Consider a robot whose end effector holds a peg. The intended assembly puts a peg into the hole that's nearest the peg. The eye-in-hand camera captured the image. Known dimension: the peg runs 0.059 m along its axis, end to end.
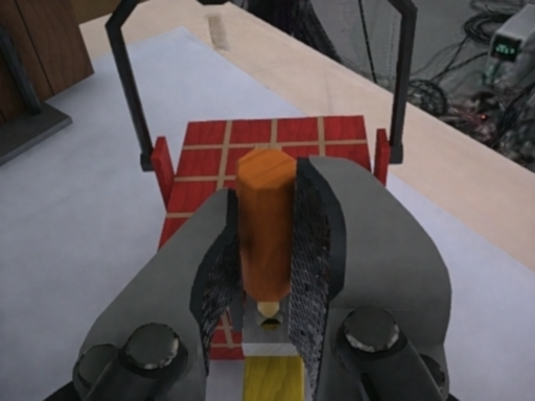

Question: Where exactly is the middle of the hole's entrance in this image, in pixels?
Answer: [269, 317]
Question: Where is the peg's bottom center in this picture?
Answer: [268, 312]
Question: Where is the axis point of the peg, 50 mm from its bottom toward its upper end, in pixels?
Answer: [266, 194]
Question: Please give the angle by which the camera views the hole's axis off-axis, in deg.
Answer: 34°
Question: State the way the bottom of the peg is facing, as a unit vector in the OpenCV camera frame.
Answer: [0.01, 0.68, 0.73]
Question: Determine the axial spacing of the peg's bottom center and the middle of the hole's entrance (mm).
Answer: 6.8 mm
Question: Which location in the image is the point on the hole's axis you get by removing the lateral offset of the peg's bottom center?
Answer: [268, 304]
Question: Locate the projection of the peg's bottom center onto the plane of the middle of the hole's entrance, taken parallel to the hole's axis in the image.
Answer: [270, 325]
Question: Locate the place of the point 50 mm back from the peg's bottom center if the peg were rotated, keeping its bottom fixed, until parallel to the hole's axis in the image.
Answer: [253, 187]
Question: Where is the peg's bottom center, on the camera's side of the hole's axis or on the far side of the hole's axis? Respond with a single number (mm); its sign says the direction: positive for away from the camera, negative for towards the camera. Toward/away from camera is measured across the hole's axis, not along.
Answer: -2.8
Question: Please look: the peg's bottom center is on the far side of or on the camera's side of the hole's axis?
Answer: Camera's side
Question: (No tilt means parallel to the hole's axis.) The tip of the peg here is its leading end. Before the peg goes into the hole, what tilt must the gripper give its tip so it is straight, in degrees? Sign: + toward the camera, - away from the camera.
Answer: +3°
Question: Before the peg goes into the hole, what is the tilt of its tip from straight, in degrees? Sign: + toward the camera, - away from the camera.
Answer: -3°
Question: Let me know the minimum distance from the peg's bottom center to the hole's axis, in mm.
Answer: 2.8 mm
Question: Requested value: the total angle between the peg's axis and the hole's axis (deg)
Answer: 5°
